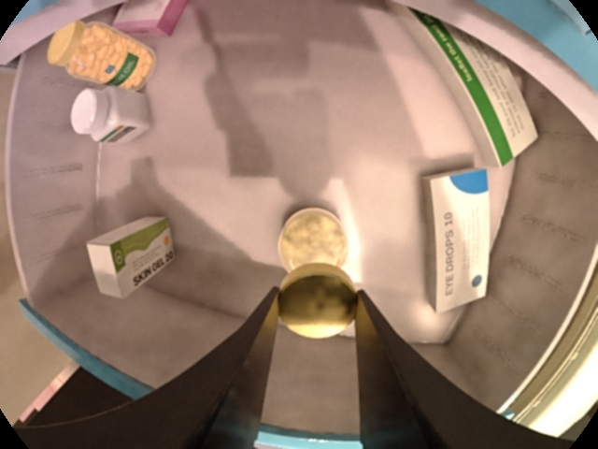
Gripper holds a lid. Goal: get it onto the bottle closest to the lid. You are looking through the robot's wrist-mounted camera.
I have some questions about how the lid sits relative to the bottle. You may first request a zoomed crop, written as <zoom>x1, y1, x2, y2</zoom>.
<zoom>230, 200, 390, 360</zoom>
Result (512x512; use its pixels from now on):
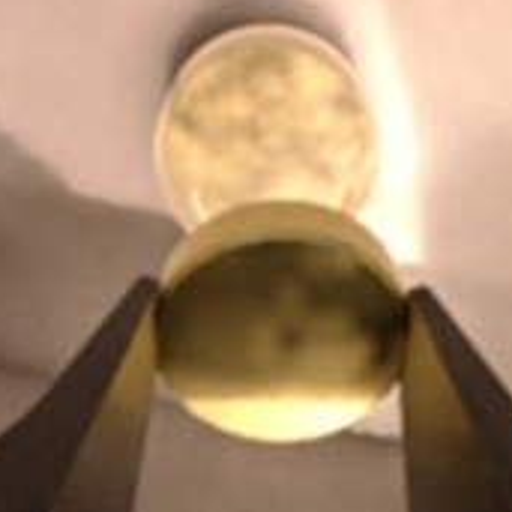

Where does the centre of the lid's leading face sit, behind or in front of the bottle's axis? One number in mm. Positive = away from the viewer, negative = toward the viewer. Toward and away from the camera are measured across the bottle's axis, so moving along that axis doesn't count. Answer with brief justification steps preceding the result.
Leading end at [281, 309], bottle at [267, 203]
Gap along the axis ≈ 28.2 mm
Pushed straight on, it lands at [279, 227]
Its miss has a component of 24.1 px away from the viewer
Scale that way ≈ 4.97 px/mm
Offset = 24.1 / 4.97 = 4.8 mm
Final answer: +4.8
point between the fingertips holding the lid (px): [276, 295]
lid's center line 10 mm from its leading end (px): [281, 348]
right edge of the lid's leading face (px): [404, 306]
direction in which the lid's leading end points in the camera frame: [0.07, -0.28, 0.96]
